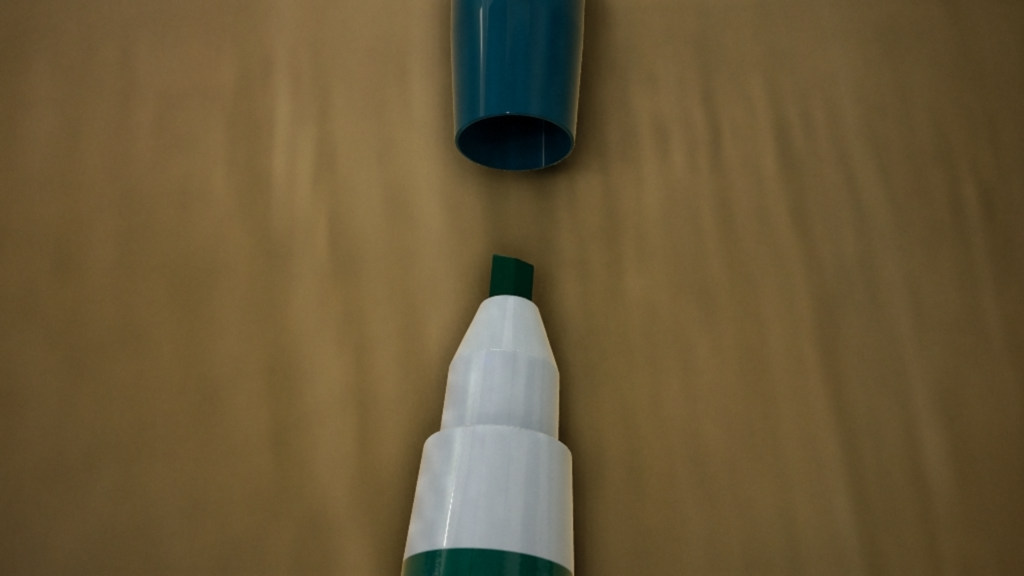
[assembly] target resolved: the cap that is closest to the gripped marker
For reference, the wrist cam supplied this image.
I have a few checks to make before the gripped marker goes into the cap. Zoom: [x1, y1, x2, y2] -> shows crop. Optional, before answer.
[270, 70, 740, 540]
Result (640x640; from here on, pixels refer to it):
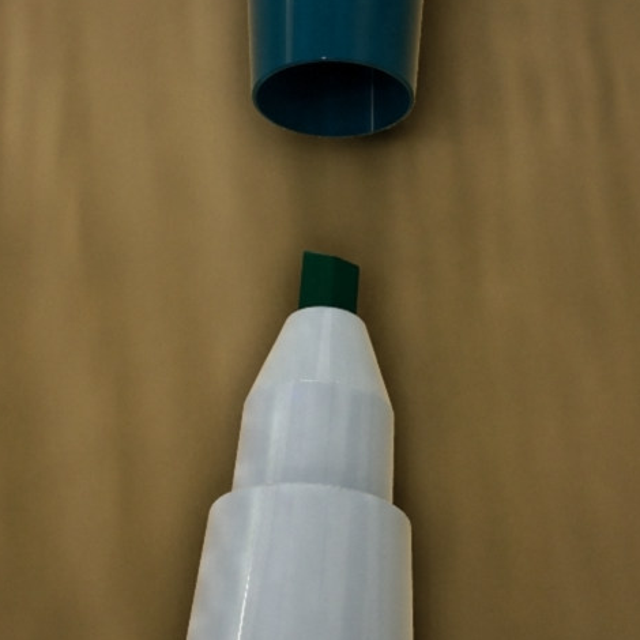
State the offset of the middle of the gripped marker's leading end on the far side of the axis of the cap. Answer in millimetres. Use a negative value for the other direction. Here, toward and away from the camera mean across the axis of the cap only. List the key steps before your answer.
Leading end at (326, 248), cap at (333, 100)
Gap along the axis ≈ 11.5 mm
Pushed straight in, it lands at (328, 128)
Its miss has a component of 27.7 px away from the camera
Scale that way ≈ 5.56 px/mm
Offset = 27.7 / 5.56 = 5.0 mm
Answer: 5.0
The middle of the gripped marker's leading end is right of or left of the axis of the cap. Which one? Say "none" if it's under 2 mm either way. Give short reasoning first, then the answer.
Leading end at (326, 248), cap at (333, 100)
Gap along the axis ≈ 11.5 mm
Pushed straight in, it lands at (328, 128)
Its miss has a component of 3.8 px left
Scale that way ≈ 11.65 px/mm
Offset = 3.8 / 11.65 = 0.3 mm
Answer: none
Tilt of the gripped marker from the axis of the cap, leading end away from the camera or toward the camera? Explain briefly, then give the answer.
If it were straight, the gripped marker would be seen about 66° from end-on
It's seen about 60° from end-on
Its tail end leans 66 - 60 = 6° toward the camera, so its leading end points away from the camera
Answer: Away
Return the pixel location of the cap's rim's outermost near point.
(334, 61)
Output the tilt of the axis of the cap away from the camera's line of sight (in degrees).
61
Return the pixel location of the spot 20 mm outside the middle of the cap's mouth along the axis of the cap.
(328, 321)
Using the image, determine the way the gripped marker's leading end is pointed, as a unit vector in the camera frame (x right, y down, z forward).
[0.07, -0.88, 0.47]
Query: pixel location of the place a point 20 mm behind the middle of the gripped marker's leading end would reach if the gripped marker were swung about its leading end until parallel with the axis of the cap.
(320, 477)
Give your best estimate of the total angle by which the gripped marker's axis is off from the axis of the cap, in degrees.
7
